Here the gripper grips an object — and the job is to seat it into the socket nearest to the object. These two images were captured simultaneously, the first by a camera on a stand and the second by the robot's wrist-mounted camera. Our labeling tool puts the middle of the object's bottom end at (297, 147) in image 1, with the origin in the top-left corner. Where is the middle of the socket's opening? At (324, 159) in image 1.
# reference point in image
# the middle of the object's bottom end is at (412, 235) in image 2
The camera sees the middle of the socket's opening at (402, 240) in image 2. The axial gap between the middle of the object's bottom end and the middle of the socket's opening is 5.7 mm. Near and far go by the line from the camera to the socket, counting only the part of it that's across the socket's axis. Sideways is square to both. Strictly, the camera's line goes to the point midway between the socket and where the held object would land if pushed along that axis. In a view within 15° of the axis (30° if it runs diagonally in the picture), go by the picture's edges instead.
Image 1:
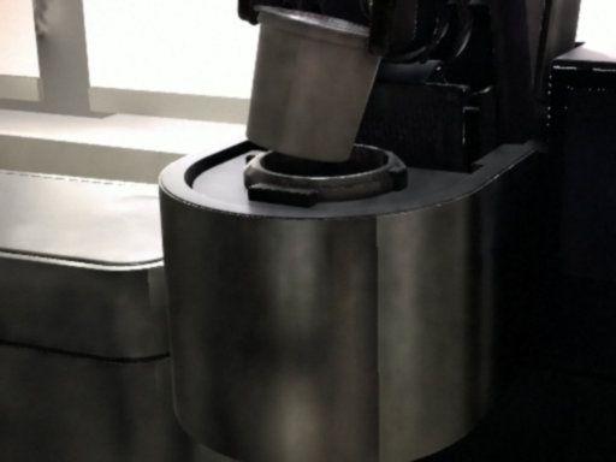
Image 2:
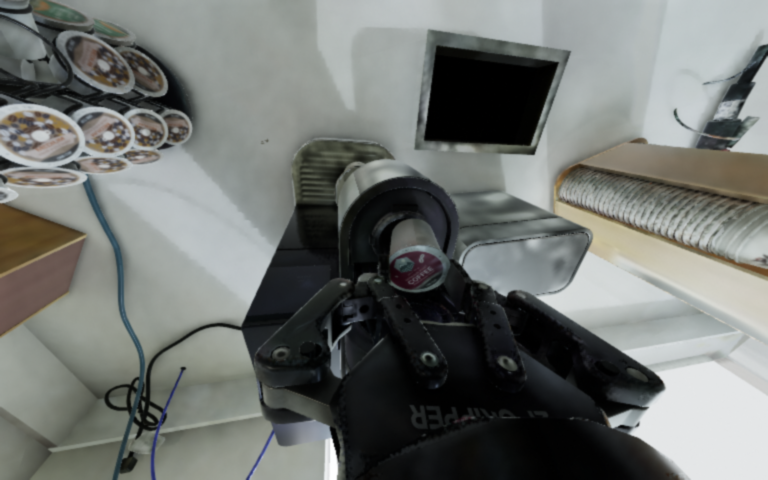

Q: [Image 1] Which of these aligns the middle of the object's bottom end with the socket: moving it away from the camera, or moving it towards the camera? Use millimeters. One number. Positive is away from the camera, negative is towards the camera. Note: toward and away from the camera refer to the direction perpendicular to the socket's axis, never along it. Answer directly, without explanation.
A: 4.3
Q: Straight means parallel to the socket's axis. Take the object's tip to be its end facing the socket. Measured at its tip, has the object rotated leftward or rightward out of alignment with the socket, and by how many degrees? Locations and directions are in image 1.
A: Leftward, 14.2°
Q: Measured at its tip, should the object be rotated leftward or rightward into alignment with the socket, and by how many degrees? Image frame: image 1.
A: Rightward, 14.2°
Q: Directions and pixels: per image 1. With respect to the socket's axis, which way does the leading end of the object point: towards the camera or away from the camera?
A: Towards
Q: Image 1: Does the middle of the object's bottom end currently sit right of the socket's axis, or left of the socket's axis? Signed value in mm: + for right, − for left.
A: -9.5
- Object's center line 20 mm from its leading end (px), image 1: (309, 92)
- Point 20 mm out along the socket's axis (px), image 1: (322, 104)
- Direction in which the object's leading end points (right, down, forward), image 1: [-0.22, 0.95, 0.24]
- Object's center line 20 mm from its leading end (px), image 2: (414, 249)
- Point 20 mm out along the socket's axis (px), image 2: (408, 251)
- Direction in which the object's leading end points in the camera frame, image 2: [0.02, -0.61, 0.79]
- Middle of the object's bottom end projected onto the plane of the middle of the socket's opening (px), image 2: (410, 232)
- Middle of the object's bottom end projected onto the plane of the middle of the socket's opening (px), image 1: (297, 163)
